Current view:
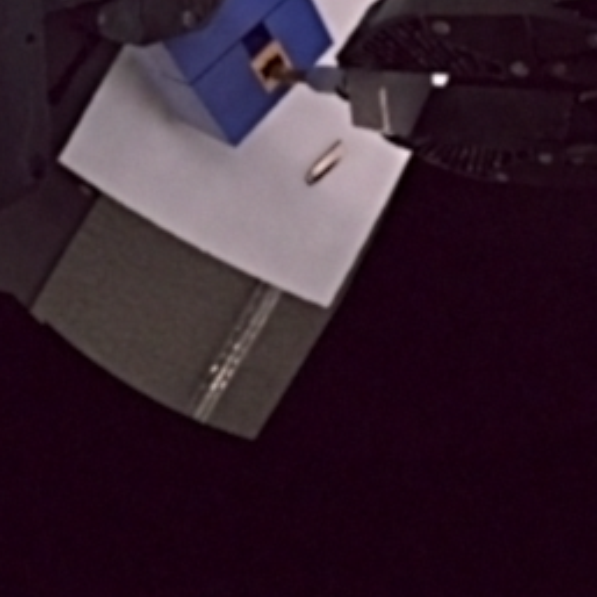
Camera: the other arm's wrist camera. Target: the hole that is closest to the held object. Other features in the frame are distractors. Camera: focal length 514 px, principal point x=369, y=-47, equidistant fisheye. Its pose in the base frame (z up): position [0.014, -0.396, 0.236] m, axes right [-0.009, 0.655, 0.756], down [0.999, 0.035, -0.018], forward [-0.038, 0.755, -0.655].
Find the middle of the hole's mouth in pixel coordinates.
x=272, y=66
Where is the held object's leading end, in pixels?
x=270, y=73
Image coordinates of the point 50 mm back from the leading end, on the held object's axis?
x=360, y=82
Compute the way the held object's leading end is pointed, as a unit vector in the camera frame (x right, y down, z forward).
[-0.81, 0.07, 0.58]
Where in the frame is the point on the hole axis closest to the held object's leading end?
x=276, y=67
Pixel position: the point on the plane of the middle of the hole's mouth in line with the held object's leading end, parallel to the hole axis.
x=267, y=72
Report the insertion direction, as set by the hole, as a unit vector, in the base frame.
[0.00, 0.00, -1.00]
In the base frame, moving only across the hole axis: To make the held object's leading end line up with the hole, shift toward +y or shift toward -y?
+y
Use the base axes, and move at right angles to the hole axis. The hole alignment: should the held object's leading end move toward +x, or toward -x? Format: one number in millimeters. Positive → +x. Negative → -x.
-2
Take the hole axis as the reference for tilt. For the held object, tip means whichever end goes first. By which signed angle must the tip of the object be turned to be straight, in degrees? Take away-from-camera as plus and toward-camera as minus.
+4°
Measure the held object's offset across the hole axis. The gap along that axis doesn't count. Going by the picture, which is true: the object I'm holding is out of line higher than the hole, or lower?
lower
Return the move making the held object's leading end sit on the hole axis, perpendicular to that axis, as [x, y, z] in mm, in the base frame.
[-2.3, 3.3, 0.0]
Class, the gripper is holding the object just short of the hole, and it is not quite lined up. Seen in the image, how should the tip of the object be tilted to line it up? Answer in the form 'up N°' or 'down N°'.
up 5°
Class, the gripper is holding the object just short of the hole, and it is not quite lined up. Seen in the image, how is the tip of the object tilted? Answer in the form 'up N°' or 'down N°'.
down 5°
